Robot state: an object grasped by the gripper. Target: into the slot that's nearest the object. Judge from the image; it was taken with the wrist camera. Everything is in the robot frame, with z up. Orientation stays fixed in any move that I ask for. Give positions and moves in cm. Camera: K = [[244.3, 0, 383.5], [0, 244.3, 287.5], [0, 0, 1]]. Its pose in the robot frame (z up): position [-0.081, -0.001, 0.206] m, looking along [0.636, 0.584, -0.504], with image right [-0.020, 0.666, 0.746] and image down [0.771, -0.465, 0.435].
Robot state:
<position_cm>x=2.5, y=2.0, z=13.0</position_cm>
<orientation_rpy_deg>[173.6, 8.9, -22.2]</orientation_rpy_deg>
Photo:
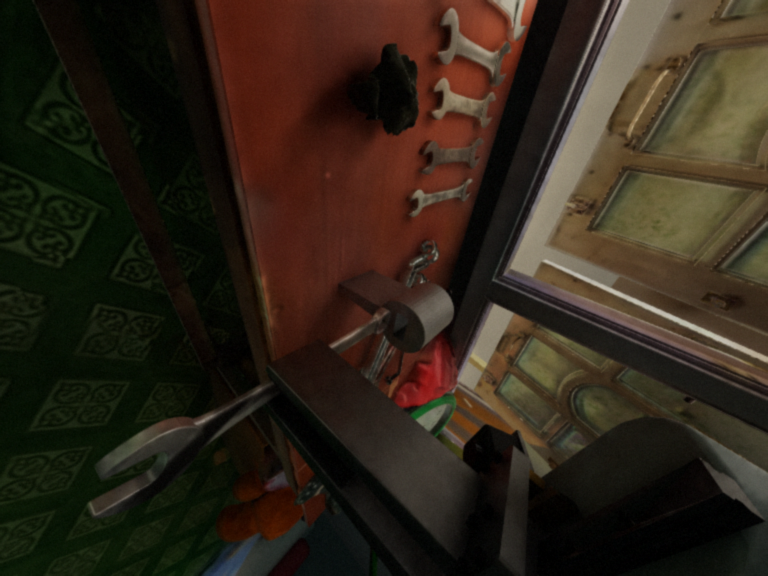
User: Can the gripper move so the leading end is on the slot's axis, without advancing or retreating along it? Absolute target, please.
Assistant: x=3.3, y=1.9, z=14.0
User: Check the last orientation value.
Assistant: [173.6, 8.9, -22.2]
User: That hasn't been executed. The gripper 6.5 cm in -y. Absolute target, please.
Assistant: x=2.5, y=-4.5, z=13.0
